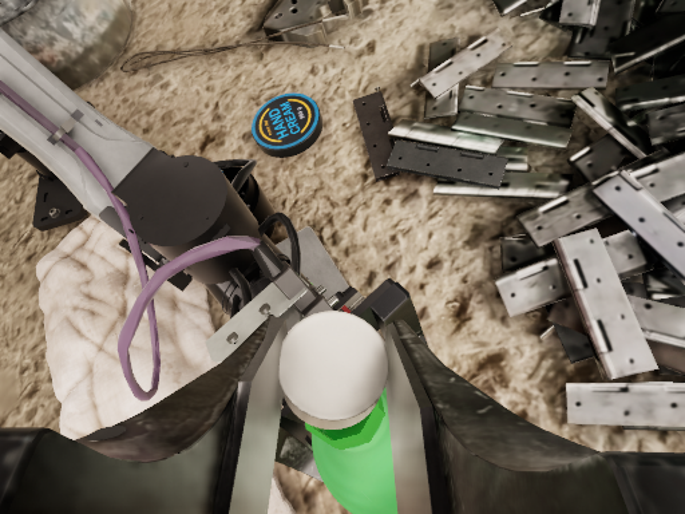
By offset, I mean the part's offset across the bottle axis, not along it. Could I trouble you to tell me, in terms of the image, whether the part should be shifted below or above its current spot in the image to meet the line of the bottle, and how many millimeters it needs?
Below, 6.0 mm
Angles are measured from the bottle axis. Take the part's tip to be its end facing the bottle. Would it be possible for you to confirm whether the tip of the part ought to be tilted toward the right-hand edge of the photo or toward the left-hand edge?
It ought to be tilted toward the right-hand edge.
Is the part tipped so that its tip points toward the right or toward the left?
Its tip points toward the left.
